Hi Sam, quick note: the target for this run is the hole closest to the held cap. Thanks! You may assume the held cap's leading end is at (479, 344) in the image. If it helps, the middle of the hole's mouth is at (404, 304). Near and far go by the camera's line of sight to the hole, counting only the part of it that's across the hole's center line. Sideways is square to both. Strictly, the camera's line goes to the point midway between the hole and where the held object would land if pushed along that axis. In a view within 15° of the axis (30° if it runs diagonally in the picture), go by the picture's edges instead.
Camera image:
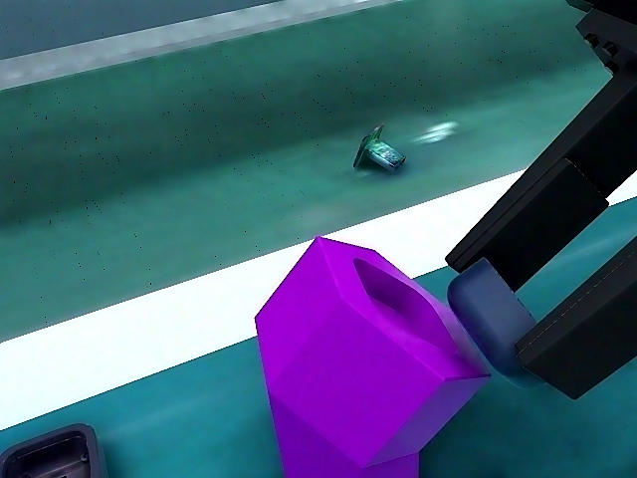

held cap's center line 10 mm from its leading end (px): (509, 323)
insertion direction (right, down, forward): [-0.58, 0.76, 0.30]
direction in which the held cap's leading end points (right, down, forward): [-0.78, 0.60, 0.16]
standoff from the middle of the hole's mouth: 5.7 mm
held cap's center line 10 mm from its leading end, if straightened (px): (504, 317)
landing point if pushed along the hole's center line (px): (465, 359)
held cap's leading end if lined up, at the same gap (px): (417, 289)
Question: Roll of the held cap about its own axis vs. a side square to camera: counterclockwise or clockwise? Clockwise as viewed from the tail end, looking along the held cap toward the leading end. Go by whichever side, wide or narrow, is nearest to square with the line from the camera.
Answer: clockwise
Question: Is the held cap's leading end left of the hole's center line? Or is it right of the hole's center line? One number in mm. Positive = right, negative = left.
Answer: 22.0
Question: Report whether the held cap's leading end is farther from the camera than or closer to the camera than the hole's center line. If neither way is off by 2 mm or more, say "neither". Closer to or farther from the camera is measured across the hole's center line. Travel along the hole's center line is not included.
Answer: neither
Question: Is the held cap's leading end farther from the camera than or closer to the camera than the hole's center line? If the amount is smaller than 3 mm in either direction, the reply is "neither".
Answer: neither
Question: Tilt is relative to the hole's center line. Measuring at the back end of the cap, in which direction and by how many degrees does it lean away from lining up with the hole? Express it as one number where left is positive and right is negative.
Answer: -12°
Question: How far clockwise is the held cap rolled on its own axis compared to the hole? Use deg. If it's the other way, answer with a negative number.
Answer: -26
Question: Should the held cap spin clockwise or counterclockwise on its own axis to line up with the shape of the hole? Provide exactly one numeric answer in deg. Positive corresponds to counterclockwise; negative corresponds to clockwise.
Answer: -26
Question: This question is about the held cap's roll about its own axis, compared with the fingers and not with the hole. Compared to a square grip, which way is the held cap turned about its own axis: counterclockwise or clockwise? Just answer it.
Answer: counterclockwise
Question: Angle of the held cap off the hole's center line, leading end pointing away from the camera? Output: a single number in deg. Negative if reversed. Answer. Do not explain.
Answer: -11
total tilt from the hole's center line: 16°
